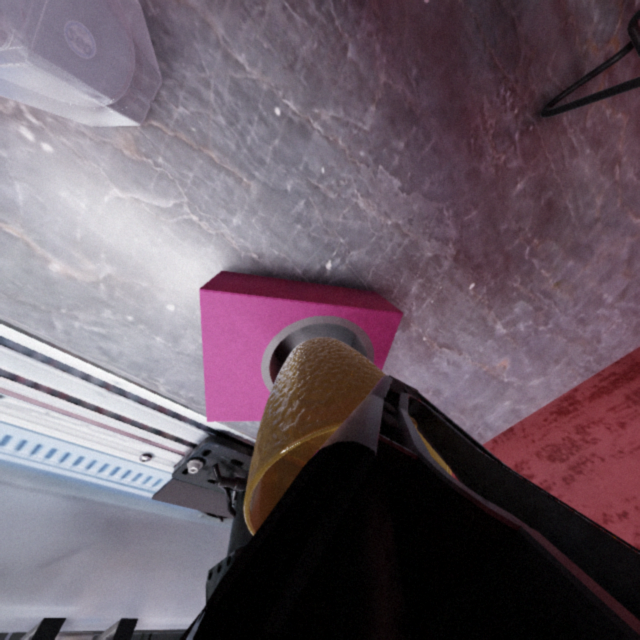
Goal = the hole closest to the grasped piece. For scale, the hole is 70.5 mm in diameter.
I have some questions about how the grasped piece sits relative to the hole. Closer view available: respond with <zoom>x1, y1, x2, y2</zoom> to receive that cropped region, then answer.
<zoom>210, 270, 420, 480</zoom>
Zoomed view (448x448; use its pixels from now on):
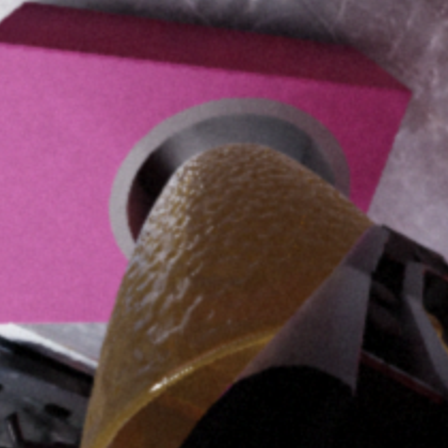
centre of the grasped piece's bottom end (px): (235, 210)
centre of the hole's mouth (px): (234, 207)
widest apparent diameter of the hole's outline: 212 px
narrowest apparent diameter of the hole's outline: 167 px
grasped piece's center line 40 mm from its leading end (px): (259, 303)
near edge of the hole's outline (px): (211, 117)
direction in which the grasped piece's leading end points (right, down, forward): [-0.14, -0.35, 0.93]
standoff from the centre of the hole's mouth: 3.0 mm
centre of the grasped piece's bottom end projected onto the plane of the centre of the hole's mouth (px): (234, 204)
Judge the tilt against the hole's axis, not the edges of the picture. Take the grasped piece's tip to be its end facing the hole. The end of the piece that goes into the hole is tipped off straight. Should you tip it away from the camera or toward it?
toward
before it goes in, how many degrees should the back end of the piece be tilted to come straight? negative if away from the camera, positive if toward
-5°
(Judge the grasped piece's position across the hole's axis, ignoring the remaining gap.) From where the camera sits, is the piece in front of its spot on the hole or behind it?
in front
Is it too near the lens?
Yes
